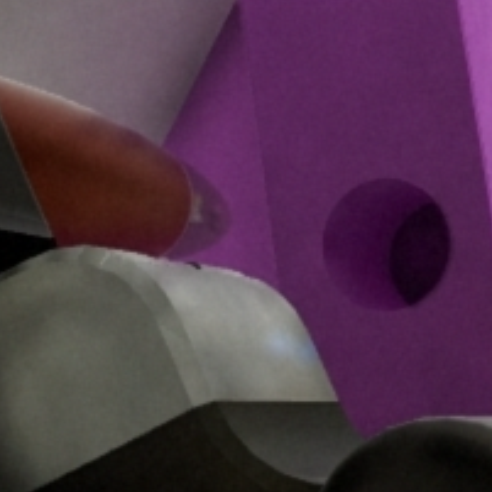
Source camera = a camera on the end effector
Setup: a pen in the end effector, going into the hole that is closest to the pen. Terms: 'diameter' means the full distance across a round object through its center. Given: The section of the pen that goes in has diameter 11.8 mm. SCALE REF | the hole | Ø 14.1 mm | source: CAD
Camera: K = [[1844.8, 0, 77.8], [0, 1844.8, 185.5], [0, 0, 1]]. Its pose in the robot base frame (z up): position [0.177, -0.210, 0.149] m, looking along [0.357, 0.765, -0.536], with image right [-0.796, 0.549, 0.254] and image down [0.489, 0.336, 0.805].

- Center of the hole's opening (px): (385, 244)
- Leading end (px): (214, 221)
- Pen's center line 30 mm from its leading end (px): (57, 181)
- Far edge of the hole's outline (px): (323, 230)
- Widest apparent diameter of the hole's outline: 133 px
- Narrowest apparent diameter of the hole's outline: 126 px
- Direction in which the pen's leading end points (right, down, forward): [0.47, 0.12, 0.88]
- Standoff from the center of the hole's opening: 0.0321 m
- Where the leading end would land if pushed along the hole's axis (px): (332, 247)
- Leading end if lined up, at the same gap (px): (273, 217)
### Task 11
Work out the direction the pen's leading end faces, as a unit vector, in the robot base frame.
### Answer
[0.00, 0.97, -0.26]
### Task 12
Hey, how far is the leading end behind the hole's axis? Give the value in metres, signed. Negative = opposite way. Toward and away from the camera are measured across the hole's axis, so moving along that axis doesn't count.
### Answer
0.0056
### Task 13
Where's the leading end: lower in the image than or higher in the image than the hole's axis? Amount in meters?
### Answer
Lower, 0.0016 m
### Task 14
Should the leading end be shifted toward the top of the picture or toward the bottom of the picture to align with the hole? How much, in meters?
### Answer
Up, 0.0016 m
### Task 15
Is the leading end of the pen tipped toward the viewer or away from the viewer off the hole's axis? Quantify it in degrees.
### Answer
Toward, 0.8°
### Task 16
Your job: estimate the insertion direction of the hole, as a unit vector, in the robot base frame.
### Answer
[0.00, 0.96, -0.27]
